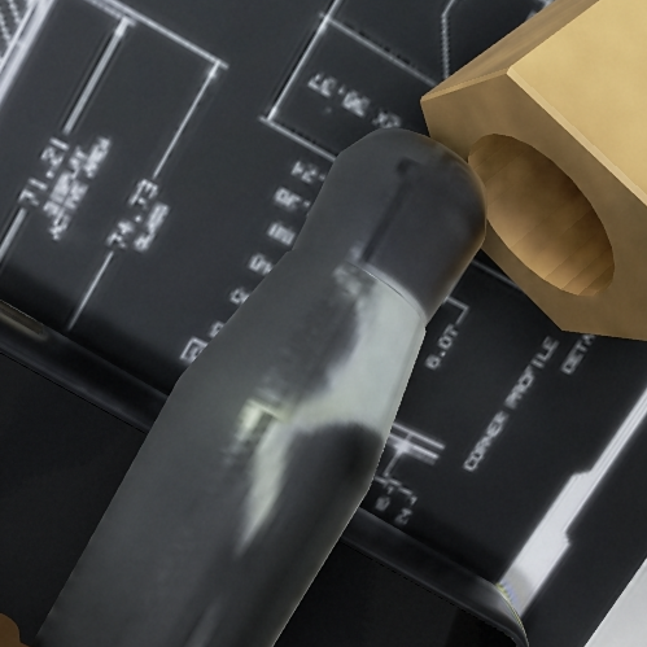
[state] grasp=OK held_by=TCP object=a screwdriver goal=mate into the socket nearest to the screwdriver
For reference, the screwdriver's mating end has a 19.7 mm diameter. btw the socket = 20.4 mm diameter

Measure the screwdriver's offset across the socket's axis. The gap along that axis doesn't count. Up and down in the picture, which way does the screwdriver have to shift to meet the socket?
Down
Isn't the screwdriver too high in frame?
Yes
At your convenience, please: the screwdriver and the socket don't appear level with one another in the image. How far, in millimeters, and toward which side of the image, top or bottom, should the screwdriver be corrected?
Toward the bottom, 11 mm
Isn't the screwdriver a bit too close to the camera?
No
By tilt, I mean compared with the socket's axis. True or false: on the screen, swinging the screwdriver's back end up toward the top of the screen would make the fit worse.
False
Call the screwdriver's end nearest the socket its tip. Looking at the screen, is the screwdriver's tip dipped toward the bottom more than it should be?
No
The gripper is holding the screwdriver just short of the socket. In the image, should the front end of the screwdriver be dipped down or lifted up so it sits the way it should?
down
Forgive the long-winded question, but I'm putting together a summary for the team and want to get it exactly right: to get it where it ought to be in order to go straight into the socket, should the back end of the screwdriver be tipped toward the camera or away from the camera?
Away
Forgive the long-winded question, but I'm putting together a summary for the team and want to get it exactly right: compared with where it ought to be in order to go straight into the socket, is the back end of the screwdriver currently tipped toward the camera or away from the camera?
Toward
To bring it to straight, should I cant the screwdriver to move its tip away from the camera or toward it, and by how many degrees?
Tip toward the camera, 4°
